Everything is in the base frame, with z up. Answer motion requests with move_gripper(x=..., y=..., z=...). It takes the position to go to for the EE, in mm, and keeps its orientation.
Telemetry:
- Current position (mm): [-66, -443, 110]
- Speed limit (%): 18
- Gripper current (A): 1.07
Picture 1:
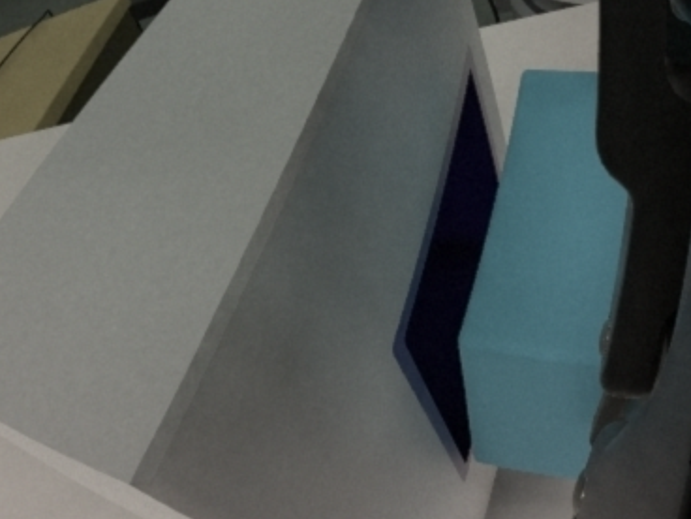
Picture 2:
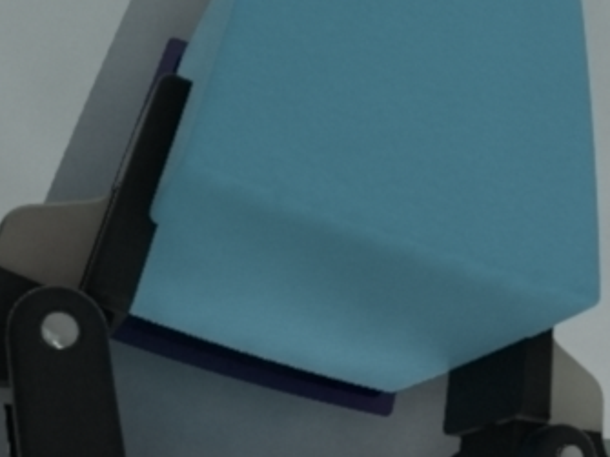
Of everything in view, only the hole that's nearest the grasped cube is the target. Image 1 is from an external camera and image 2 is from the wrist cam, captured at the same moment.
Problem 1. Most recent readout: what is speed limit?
18%
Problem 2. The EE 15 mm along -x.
move_gripper(x=-81, y=-443, z=110)
